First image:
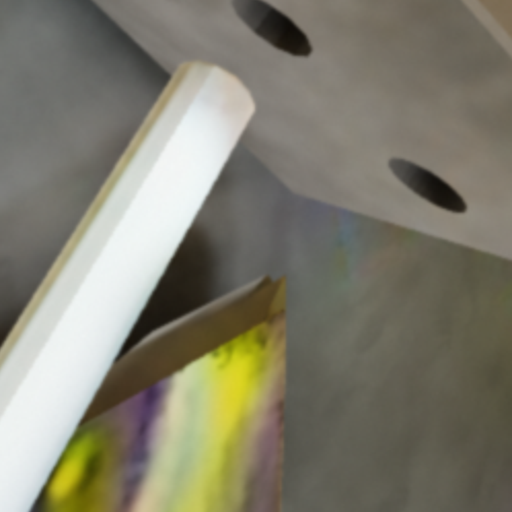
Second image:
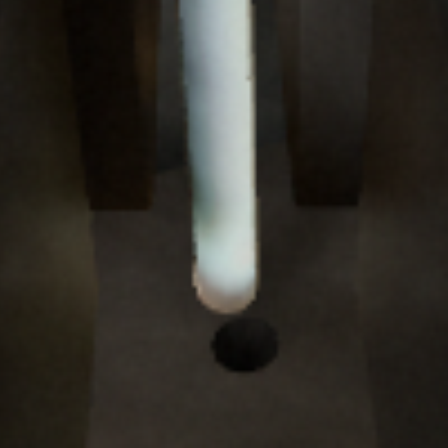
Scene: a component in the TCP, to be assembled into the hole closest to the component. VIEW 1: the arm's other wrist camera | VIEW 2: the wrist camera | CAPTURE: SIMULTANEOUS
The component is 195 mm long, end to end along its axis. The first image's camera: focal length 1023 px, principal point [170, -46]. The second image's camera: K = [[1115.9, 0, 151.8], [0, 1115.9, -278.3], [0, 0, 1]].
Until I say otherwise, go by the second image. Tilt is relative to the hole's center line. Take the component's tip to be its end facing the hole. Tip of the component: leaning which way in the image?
Left
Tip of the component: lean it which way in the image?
Right
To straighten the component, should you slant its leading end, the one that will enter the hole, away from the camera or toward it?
toward
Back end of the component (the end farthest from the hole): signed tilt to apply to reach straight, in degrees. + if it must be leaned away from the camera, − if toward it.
13°
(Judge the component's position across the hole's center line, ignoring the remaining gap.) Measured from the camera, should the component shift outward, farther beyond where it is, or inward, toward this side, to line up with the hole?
Inward
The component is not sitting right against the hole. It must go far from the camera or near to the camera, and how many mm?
Near to the camera, by 2.9 mm.
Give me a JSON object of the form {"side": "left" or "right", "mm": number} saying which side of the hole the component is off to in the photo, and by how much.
{"side": "left", "mm": 1.3}
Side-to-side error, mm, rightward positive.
-1.3 mm
